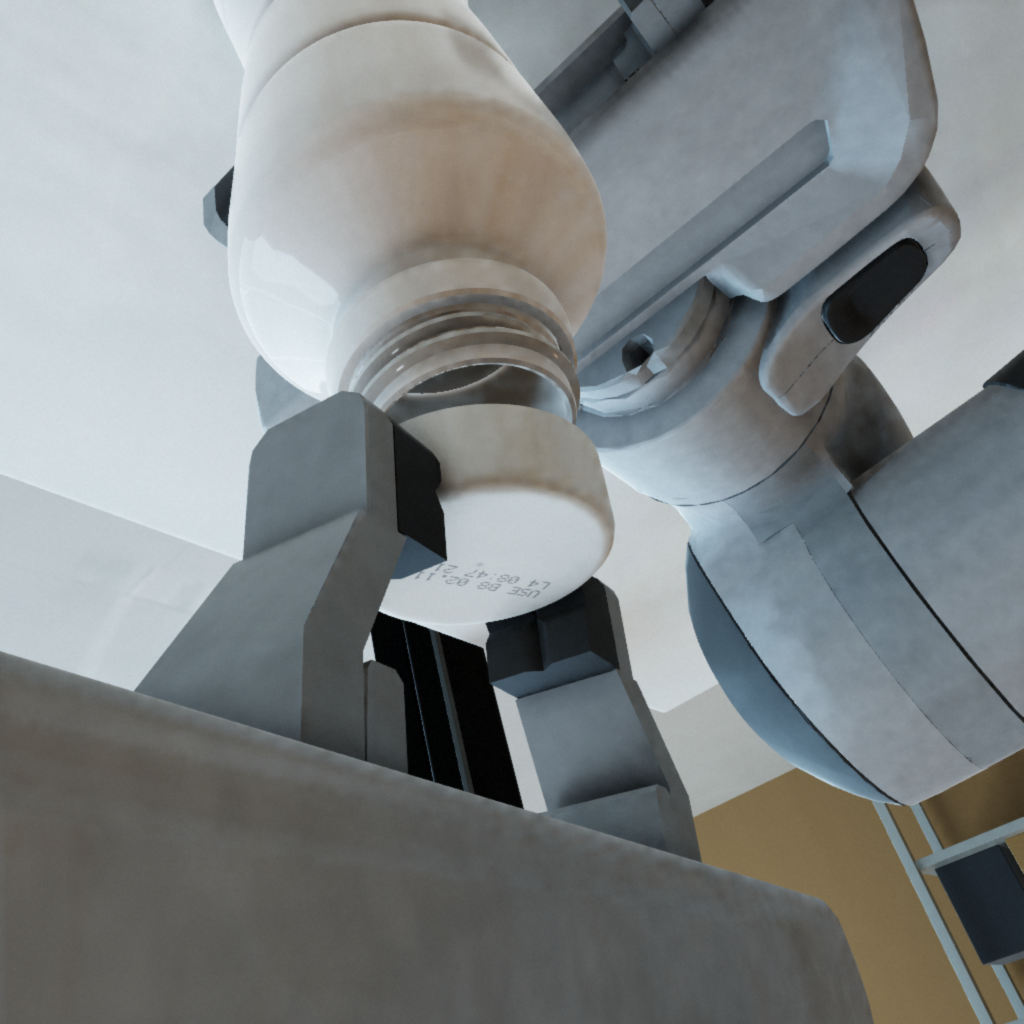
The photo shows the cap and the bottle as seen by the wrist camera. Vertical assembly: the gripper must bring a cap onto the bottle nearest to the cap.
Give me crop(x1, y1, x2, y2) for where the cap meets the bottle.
crop(280, 250, 700, 670)
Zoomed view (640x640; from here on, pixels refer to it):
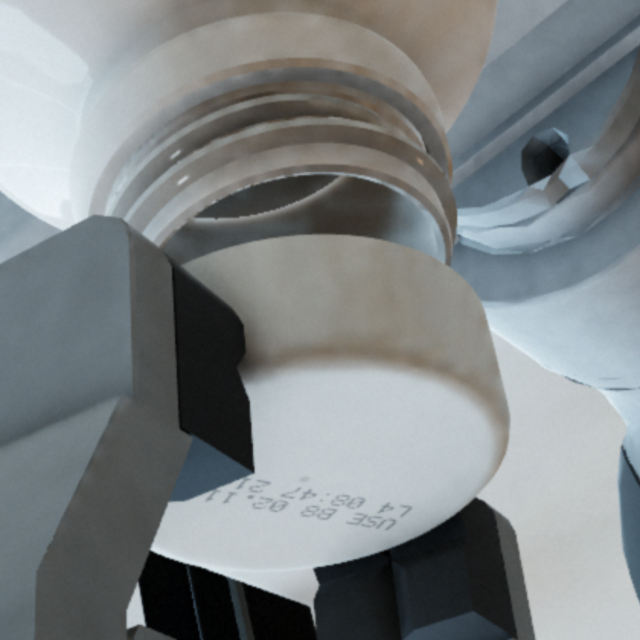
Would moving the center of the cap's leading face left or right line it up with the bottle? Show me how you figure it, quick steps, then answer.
Leading end at (289, 364), bottle at (294, 289)
Gap along the axis ≈ 8.8 mm
Pushed straight on, it lands at (270, 297)
Its miss has a component of 24.7 px left
Scale that way ≈ 10.07 px/mm
Offset = 24.7 / 10.07 = 2.5 mm
Final answer: right
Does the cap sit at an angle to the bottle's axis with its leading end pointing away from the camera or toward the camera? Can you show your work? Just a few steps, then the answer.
If it were straight, the cap would be seen about 52° from end-on
It's seen about 55° from end-on
Its tail end leans 55 - 52 = 3° away from the camera, so its leading end points toward the camera
Final answer: toward
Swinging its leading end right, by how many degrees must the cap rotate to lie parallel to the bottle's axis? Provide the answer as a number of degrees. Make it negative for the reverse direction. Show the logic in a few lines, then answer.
Leading end at (289, 364)
10 mm back along its center line: (303, 452)
If it were straight, that would be at (311, 447)
The difference has a component of 9.1 px left
At about 10.94 px/mm, that's 9.1 / 10.94 = 0.8 mm
Its tail end leans asin(0.8 / 10) = 5° that way, so its leading end points right
Final answer: -5
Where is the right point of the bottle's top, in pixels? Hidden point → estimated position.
(455, 244)
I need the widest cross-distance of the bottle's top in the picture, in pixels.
336
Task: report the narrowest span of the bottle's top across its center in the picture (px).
220
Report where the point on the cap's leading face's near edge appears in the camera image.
(250, 237)
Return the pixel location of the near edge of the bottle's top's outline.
(262, 171)
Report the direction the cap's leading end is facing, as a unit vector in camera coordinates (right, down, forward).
[-0.16, -0.82, 0.55]
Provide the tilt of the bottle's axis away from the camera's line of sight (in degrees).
49
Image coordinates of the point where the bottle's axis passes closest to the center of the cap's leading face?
(313, 356)
